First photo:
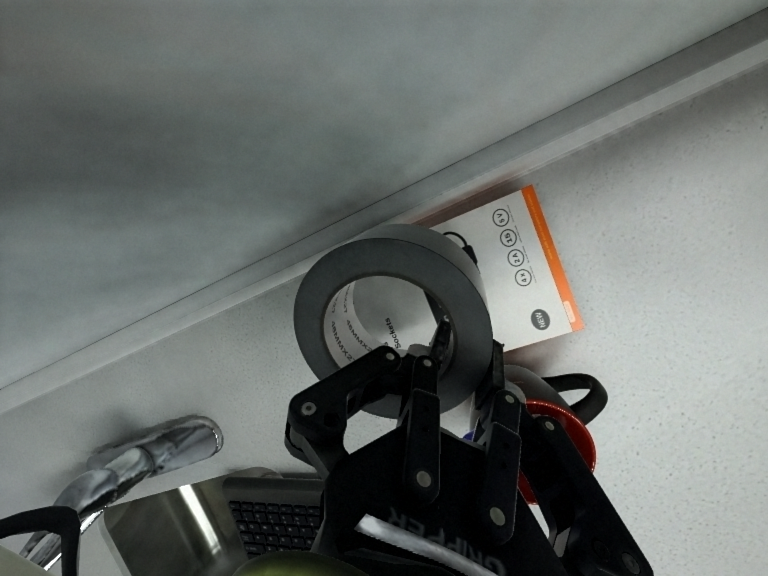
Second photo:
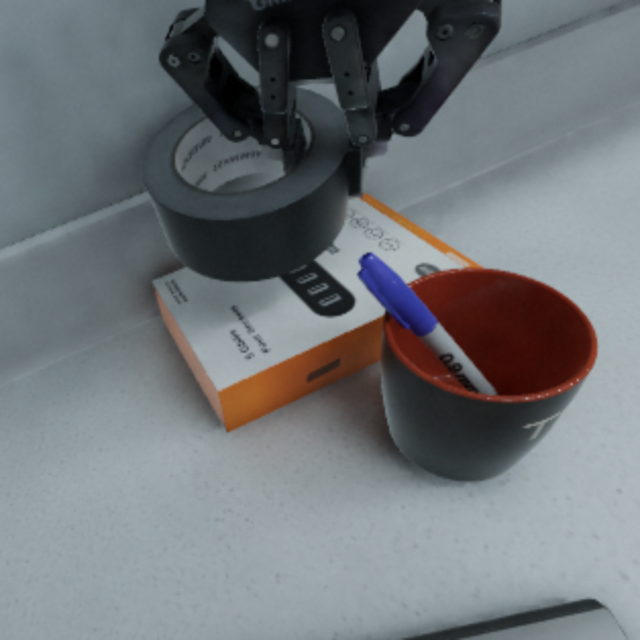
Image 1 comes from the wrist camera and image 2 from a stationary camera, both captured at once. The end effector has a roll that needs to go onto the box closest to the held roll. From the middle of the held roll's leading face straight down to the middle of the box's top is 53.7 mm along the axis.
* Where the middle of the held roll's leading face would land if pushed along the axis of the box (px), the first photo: (411, 291)
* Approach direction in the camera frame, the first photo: [0.21, -0.16, 0.96]
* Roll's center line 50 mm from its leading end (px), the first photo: (385, 338)
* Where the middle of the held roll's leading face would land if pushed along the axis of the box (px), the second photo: (261, 277)
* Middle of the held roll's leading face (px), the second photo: (253, 212)
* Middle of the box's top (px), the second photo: (304, 275)
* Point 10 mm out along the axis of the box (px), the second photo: (303, 264)
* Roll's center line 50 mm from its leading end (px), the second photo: (241, 145)
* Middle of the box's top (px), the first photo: (444, 298)
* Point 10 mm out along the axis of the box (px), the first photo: (444, 300)
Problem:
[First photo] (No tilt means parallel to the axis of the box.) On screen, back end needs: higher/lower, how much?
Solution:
Higher, 11°
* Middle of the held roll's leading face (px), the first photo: (402, 304)
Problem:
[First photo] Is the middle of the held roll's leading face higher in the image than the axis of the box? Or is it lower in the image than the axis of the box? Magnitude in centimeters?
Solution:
Higher, 0.5 cm
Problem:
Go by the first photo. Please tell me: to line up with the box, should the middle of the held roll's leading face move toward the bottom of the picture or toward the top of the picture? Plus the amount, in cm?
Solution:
Down, 0.5 cm
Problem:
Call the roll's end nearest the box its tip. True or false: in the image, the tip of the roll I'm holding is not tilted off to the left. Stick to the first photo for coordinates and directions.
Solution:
True
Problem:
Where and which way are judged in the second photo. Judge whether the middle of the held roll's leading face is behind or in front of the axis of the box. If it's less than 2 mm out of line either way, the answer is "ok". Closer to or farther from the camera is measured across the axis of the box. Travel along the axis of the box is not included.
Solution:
Behind
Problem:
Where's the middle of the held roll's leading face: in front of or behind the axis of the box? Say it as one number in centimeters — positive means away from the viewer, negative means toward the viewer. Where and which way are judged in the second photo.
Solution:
0.3
